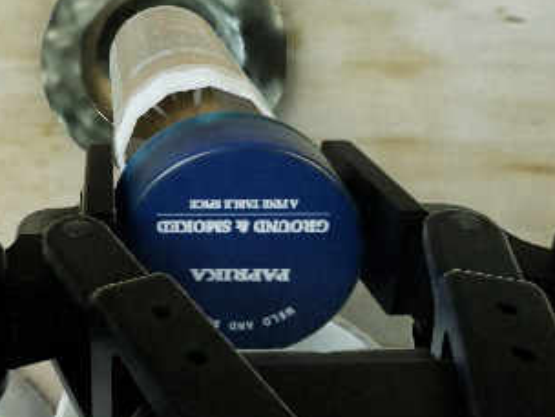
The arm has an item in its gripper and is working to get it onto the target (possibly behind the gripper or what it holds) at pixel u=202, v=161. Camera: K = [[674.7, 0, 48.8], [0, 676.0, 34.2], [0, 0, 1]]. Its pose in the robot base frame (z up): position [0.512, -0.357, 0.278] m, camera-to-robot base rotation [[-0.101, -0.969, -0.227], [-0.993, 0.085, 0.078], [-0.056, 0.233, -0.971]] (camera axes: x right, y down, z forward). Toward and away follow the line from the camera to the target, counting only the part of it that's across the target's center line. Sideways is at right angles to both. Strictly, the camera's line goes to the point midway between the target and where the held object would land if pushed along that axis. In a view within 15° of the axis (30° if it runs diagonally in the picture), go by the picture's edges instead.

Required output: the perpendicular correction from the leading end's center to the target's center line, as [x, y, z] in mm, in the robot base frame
[-0.5, 0.1, 0.0]
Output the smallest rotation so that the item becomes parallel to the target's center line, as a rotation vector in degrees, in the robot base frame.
[0, 2, 0]
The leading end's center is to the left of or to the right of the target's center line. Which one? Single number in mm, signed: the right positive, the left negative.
0.2
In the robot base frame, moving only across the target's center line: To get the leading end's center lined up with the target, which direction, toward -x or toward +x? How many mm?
-x, 0.5 mm
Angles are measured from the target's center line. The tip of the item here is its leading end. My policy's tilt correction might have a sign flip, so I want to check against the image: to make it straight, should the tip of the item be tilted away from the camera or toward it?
The tip should be tilted away from the camera.
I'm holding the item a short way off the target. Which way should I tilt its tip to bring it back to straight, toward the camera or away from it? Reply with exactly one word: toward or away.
away
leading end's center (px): [224, 215]
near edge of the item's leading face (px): [185, 117]
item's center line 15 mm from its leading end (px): [239, 254]
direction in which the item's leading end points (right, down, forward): [0.05, -0.27, 0.96]
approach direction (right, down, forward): [0.06, -0.23, 0.97]
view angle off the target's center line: 26 deg
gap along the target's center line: 31.1 mm
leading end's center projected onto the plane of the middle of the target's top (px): [202, 159]
